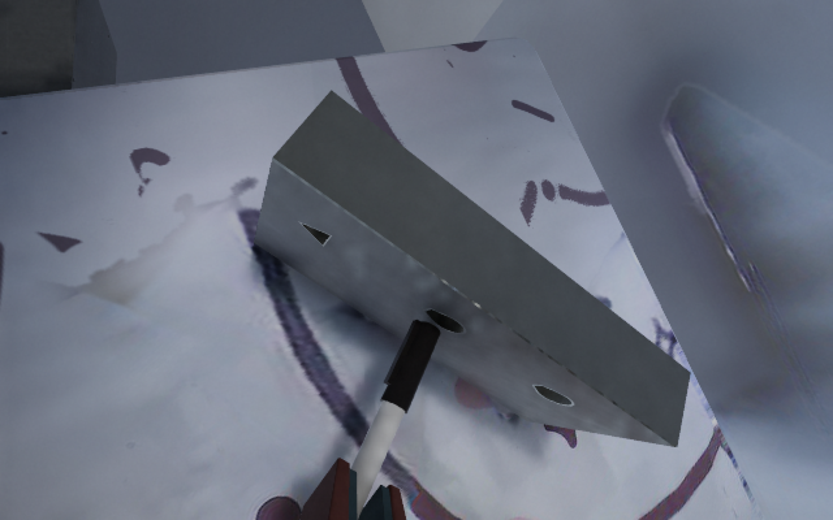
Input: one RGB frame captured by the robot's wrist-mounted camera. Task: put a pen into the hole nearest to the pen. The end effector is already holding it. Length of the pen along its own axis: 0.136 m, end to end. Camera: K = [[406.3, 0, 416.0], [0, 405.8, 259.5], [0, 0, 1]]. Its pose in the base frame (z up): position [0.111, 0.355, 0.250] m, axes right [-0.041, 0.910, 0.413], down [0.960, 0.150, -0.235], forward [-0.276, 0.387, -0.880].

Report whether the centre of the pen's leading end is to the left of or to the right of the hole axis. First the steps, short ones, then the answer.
Leading end at (428, 325), hole at (444, 321)
Gap along the axis ≈ 4.0 mm
Pushed straight in, it lands at (432, 317)
Its miss has a component of 13.1 px to the left
Scale that way ≈ 2.48 px/mm
Offset = 13.1 / 2.48 = 5.3 mm
Final answer: left
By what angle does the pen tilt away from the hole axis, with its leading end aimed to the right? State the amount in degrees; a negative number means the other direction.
-2
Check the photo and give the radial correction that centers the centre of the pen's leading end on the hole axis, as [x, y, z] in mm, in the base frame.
[1.9, 3.7, 3.9]
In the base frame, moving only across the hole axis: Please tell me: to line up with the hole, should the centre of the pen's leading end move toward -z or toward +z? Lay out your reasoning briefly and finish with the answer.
Move to the right ≈ 5.3 mm, along [0.42, 0.83, 0.36]
Move further from the camera ≈ -2.2 mm, along [0.16, 0.32, -0.93]
z: 5.3 × 0.36 + -2.2 × -0.93 = 4.0 mm
Final answer: +z
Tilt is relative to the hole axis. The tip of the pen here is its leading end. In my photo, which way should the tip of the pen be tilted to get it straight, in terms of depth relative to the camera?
Toward the camera
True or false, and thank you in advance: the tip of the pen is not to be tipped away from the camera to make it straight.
True
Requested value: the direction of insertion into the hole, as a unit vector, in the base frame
[-0.89, 0.45, 0.00]
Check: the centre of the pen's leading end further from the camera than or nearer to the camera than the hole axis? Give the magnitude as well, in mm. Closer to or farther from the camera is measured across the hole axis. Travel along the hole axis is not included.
further, 2.2 mm
